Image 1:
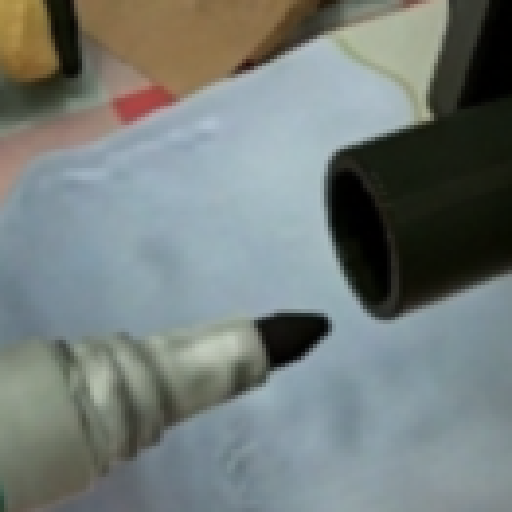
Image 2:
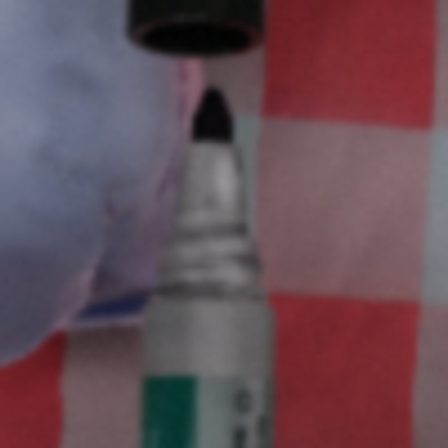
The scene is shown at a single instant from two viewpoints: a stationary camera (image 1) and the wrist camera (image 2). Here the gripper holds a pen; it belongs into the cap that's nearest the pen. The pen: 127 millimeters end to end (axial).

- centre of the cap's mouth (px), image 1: (360, 237)
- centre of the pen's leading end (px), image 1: (328, 322)
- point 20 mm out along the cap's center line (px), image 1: (158, 310)
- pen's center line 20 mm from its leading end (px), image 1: (132, 391)
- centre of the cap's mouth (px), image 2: (196, 38)
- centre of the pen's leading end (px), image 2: (212, 88)
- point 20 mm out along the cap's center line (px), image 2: (194, 205)
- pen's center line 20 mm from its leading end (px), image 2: (210, 249)
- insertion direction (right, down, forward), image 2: [0.01, -1.00, -0.06]
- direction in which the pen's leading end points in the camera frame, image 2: [0.02, -1.00, -0.05]
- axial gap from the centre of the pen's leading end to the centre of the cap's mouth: 4 mm
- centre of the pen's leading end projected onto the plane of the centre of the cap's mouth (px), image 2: (213, 56)
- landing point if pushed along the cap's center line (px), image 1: (367, 308)
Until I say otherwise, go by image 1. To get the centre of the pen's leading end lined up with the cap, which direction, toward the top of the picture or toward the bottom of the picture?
up
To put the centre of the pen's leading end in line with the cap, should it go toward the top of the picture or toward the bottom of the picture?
up
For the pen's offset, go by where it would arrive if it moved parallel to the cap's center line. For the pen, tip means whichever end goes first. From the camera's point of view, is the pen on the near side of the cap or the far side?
The far side.
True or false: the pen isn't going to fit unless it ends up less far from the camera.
True
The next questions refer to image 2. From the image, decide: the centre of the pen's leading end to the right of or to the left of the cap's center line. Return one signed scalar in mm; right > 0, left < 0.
+2
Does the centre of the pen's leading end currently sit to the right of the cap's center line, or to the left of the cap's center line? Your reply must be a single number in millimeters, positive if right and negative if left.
+2
